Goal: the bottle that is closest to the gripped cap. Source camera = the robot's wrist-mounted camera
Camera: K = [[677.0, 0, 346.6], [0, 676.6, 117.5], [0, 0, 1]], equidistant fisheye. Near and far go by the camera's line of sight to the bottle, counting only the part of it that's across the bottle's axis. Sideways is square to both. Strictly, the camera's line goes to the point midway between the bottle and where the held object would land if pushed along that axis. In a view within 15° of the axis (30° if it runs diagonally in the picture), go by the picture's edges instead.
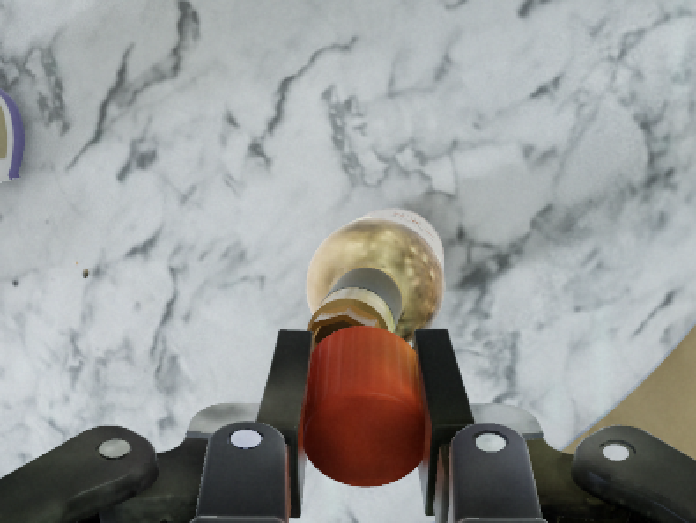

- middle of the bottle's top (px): (341, 354)
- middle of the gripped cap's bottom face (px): (364, 374)
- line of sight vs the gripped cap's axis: 32 degrees
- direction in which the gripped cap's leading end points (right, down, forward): [0.03, -0.17, 0.98]
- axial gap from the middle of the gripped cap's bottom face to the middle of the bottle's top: 16.2 mm
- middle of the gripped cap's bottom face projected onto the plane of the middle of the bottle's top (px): (372, 353)
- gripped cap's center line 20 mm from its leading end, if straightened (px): (353, 408)

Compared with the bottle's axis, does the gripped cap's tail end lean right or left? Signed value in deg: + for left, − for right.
-10

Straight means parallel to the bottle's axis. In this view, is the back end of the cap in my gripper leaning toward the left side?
No

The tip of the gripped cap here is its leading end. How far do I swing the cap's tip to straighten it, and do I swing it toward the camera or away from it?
11°, away from the camera

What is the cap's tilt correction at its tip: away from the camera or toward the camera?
The tip needs 11° away from the camera.

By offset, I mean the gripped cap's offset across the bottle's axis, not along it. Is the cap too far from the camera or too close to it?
Too close to the camera, by 3.0 mm.

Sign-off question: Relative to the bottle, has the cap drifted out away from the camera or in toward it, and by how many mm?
In toward the camera, 3.0 mm
